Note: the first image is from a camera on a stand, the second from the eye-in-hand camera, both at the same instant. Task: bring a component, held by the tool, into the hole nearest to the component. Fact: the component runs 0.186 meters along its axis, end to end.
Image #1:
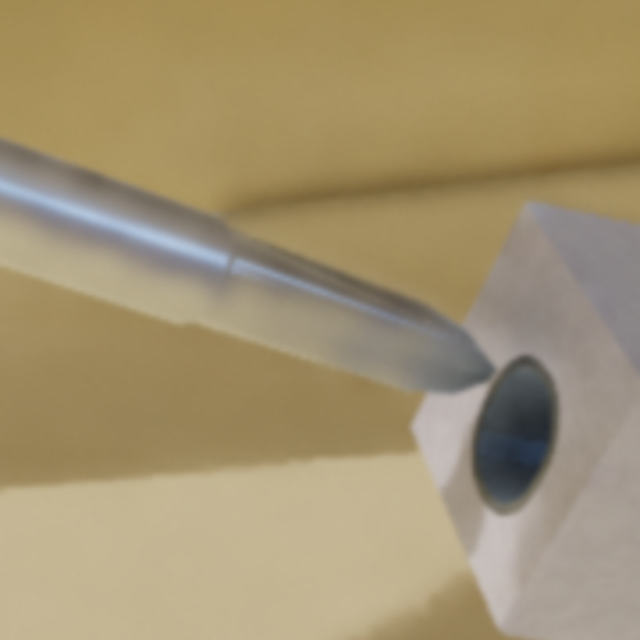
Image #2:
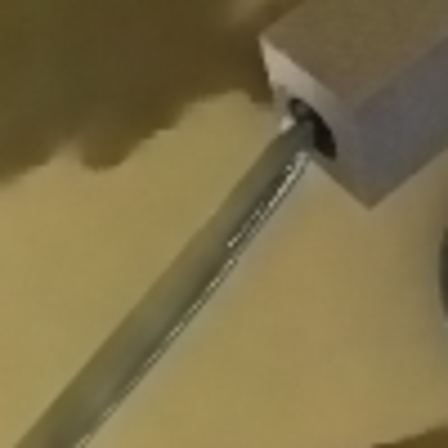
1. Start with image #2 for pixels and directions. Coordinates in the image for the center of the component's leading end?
(312, 124)
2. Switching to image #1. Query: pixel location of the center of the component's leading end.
(490, 372)
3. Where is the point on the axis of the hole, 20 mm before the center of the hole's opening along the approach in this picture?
(204, 371)
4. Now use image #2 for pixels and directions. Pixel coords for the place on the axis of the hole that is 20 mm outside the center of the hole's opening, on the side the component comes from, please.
(203, 211)
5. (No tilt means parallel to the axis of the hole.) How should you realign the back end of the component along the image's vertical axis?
Tilt it up
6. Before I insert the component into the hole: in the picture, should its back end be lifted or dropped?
Lifted
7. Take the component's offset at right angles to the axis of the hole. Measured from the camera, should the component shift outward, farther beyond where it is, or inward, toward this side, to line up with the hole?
Outward
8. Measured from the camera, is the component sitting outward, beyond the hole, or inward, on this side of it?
Inward
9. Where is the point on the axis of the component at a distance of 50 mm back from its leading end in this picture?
(76, 414)
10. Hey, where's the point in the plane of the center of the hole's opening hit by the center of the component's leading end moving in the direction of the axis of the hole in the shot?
(319, 118)
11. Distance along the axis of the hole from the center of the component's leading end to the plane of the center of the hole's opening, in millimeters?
1.3 mm
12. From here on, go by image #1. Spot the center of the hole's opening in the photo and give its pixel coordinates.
(513, 435)
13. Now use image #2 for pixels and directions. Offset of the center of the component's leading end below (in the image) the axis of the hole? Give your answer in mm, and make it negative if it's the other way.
-0.5
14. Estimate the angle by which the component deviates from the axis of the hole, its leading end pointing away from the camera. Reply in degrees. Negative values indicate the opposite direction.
1
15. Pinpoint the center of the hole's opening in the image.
(312, 128)
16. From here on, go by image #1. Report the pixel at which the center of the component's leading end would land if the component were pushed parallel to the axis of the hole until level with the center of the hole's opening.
(509, 376)
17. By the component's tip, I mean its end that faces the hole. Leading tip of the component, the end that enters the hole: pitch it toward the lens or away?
Toward the lens
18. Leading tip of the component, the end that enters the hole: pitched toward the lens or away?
Away
